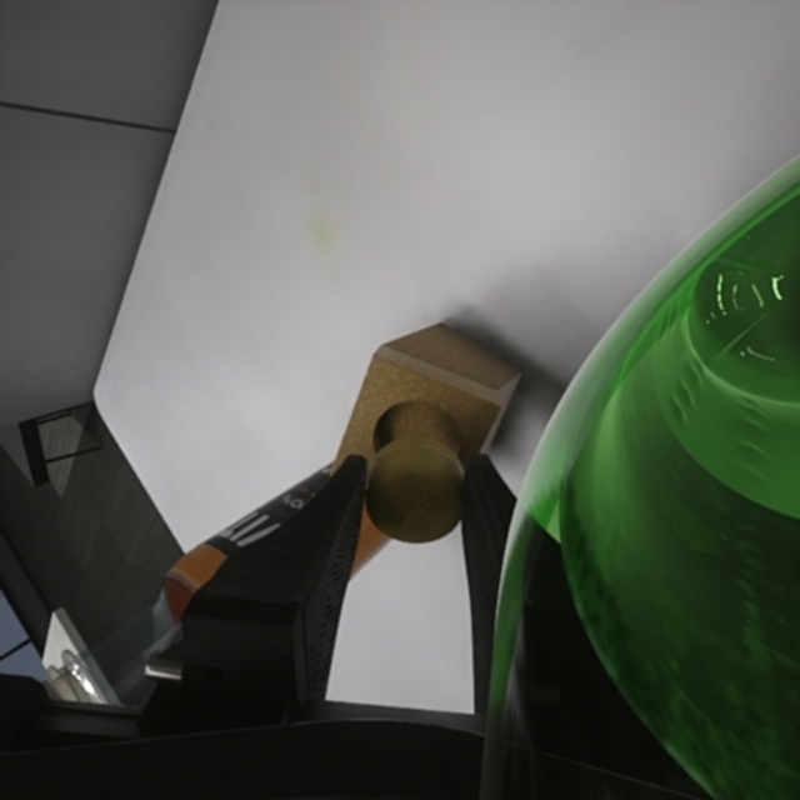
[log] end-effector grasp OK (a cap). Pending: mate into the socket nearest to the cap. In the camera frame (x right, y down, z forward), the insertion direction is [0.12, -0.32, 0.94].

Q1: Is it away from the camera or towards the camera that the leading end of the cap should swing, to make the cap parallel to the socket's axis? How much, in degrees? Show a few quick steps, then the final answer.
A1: Leading end at [416, 475]
10 mm back along its center line: [415, 495]
If it were straight, that would be at [413, 491]
The difference has a component of 4.4 px away from the camera
At about 2.79 px/mm, that's 4.4 / 2.79 = 1.6 mm
Its tail end leans asin(1.6 / 10) = 9° that way, so its leading end points towards the camera
So: away, 9°
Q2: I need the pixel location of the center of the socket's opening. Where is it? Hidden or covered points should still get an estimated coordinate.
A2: [416, 441]
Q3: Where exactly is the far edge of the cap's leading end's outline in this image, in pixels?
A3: [409, 510]
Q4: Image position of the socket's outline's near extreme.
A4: [423, 400]
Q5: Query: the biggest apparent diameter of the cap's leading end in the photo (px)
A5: 93 px
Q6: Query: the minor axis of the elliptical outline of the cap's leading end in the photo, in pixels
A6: 74 px
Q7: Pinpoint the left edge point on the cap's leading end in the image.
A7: [370, 469]
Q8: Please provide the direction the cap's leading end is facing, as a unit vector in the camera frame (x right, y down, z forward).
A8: [0.07, -0.47, 0.88]
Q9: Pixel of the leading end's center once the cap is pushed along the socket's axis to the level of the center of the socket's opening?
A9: [421, 442]
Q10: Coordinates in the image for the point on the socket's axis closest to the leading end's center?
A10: [409, 475]
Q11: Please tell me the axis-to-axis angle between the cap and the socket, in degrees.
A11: 10°
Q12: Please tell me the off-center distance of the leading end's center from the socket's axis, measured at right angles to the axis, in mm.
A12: 2.2 mm
